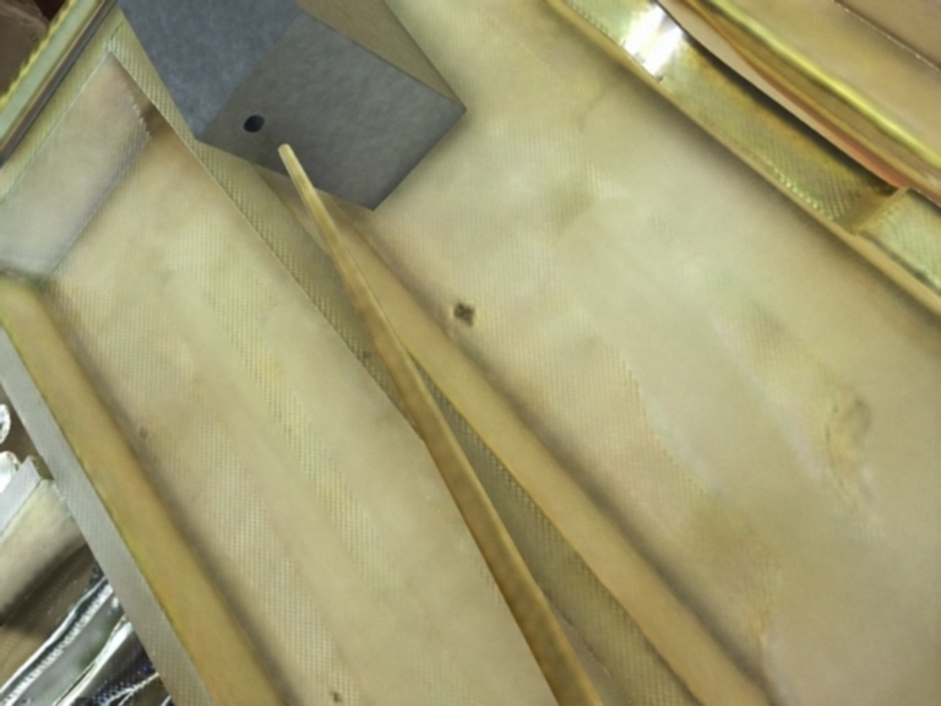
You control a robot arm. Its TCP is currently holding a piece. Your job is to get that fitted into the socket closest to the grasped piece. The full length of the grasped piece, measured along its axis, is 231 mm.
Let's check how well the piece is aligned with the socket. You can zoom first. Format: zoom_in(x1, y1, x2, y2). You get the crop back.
zoom_in(210, 70, 350, 210)
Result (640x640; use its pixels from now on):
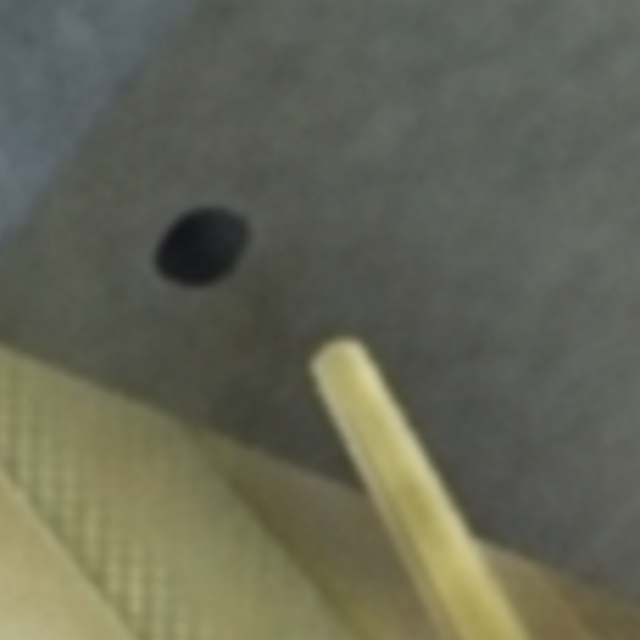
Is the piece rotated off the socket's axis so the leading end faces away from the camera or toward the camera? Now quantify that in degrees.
Toward, 0.3°
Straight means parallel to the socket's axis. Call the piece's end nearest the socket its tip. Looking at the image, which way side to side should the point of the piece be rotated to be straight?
Left
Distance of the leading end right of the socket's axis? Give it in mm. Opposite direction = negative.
3.0
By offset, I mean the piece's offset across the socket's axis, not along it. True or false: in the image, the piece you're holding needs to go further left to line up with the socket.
True
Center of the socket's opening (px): (202, 247)
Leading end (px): (338, 360)
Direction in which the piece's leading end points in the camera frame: [-0.45, -0.77, 0.45]
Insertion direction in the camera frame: [-0.49, -0.74, 0.45]
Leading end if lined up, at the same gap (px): (278, 371)
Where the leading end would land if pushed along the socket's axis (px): (261, 237)
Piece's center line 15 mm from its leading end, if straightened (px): (457, 552)
